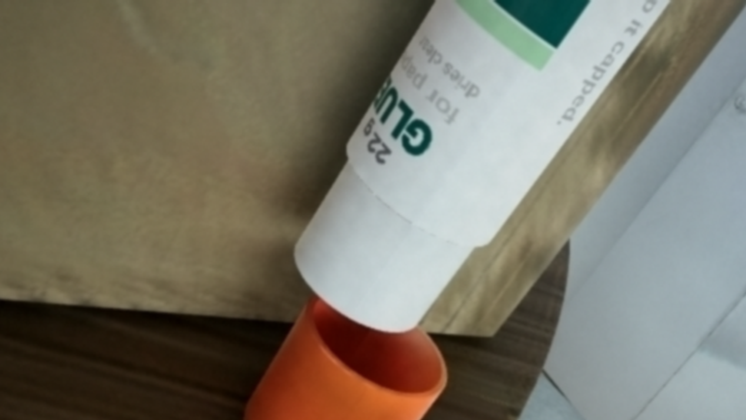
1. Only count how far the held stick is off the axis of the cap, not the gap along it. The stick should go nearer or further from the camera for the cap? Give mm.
Nearer, 2.1 mm.
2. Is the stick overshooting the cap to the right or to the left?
left
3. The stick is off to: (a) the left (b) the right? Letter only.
a
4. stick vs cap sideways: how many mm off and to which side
8.0 mm, left
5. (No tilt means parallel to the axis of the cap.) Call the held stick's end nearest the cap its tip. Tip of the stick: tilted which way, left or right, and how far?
2° to the left
